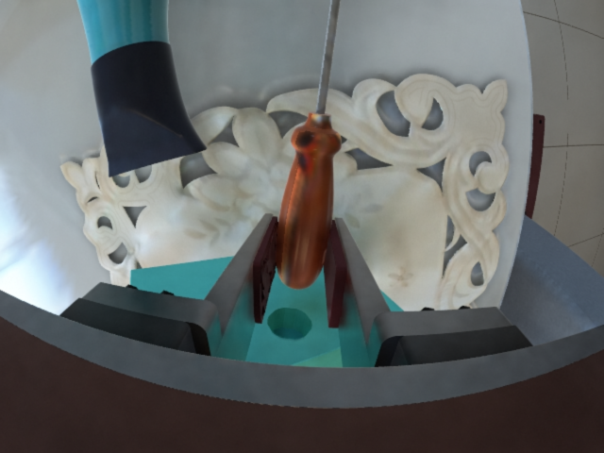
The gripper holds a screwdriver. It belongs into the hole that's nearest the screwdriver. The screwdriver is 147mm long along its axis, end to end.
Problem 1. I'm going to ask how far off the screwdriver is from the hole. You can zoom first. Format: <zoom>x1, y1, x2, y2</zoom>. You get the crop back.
<zoom>150, 130, 410, 390</zoom>
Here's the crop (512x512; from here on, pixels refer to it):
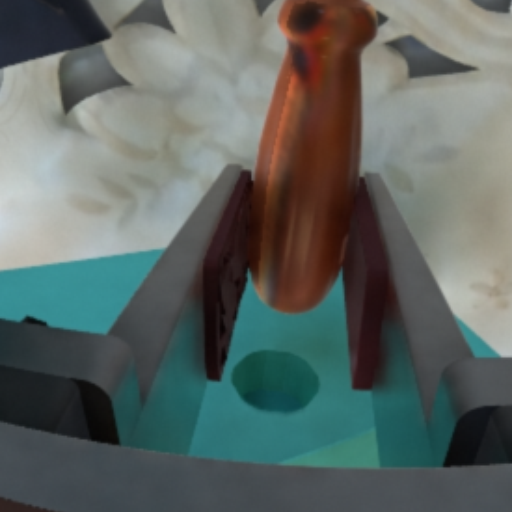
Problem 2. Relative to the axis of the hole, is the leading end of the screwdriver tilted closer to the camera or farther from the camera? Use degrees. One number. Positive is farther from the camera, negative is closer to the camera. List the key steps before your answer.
Leading end at x=289, y=299
50 mm back along its center line: x=320, y=80
If it were straight, that would be at x=324, y=75
The difference has a component of 5.2 px closer to the camera
At about 1.33 px/mm, that's 5.2 / 1.33 = 3.9 mm
Its tail end leans asin(3.9 / 50) = 4° that way, so its leading end points farther from the camera
Final answer: 4
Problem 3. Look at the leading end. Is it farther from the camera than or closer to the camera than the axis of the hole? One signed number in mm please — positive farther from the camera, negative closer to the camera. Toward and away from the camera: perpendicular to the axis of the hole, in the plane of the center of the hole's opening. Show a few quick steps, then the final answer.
Leading end at x=289, y=299, hole at x=275, y=379
Gap along the axis ≈ 25.8 mm
Pushed straight in, it lands at x=276, y=379
Its miss has a component of 0.0 px farther from the camera
Scale that way ≈ 2.85 px/mm
Offset = 0.0 / 2.85 = 0.0 mm
Final answer: 0.0
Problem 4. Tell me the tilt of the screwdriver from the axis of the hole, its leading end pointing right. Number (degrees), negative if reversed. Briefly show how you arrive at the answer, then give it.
Leading end at x=289, y=299
50 mm back along its center line: x=320, y=80
If it were straight, that would be at x=324, y=75
The difference has a component of 3.7 px left
At about 5.69 px/mm, that's 3.7 / 5.69 = 0.7 mm
Its tail end leans asin(0.7 / 50) = 1° that way, so its leading end points right
Final answer: 1
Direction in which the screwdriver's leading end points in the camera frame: [-0.12, 0.86, 0.50]
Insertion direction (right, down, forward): [-0.14, 0.89, 0.43]
